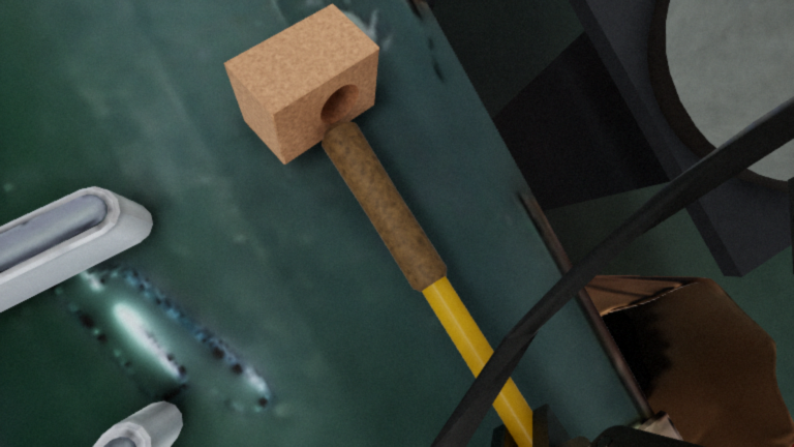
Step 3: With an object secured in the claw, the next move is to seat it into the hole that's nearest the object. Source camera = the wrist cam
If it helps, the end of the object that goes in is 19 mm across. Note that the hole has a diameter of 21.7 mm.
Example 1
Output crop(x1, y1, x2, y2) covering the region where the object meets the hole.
crop(260, 60, 450, 250)
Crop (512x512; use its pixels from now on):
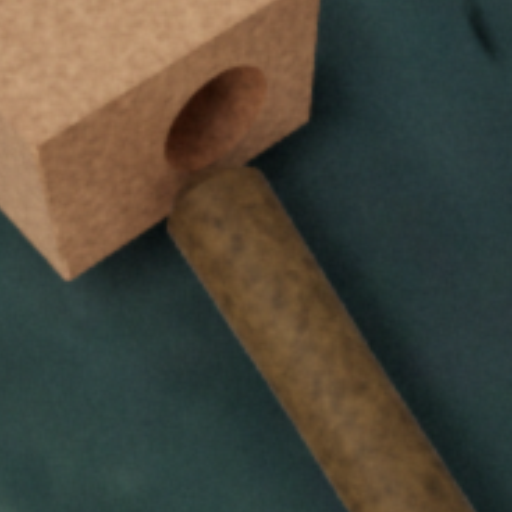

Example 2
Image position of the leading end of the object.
(207, 190)

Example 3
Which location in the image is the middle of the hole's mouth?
(216, 119)

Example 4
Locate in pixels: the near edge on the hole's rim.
(193, 93)

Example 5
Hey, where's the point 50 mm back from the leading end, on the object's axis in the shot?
(360, 428)

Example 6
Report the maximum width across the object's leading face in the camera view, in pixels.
95 px

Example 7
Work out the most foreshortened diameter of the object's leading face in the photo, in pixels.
43 px

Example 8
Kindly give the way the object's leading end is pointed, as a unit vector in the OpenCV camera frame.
[-0.53, -0.82, 0.20]

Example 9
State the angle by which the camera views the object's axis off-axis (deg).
64 degrees

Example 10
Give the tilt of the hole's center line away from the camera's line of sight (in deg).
61 degrees

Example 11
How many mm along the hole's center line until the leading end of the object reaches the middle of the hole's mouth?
3 mm

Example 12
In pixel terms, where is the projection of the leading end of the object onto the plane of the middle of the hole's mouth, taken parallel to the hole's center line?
(194, 177)

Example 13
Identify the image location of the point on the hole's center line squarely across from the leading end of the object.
(230, 133)

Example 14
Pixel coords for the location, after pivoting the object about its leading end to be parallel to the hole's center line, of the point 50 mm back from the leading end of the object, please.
(403, 393)

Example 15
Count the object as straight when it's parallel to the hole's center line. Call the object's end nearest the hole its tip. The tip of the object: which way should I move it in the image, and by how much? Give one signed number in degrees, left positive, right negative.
10°

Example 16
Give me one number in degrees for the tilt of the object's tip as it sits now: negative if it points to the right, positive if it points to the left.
-10°

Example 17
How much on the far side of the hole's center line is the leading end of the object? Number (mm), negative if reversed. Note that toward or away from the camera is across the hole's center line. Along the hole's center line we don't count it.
8

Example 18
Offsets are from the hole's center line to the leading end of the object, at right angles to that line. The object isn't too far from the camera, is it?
Yes, it is.

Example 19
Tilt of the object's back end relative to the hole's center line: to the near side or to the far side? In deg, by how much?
0 degrees

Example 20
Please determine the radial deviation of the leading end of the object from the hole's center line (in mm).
13 mm
